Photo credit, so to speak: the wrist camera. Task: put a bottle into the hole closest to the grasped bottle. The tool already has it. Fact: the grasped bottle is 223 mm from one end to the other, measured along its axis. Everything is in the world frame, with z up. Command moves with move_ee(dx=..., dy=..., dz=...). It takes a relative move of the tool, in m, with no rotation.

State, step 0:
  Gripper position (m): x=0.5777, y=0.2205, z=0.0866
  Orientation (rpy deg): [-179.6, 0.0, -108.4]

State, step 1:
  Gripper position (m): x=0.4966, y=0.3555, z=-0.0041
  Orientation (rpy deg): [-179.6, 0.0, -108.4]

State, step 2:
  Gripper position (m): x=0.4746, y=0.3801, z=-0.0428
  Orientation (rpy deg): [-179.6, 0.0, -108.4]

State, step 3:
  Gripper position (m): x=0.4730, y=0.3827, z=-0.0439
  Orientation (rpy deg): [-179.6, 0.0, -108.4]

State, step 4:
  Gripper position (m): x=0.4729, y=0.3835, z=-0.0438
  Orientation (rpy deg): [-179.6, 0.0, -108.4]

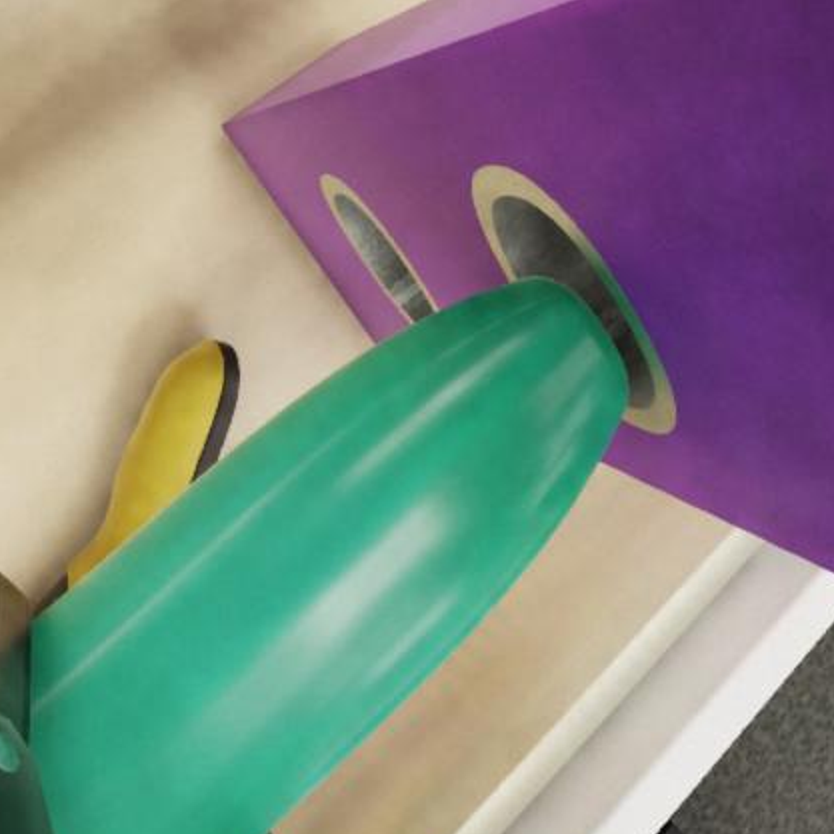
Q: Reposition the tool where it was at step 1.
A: move_ee(dx=0.0237, dy=-0.0280, dz=0.0397)
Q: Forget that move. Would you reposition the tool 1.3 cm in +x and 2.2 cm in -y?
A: move_ee(dx=0.0130, dy=-0.0220, dz=0.0000)
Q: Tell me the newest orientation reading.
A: [-179.6, 0.0, -108.4]
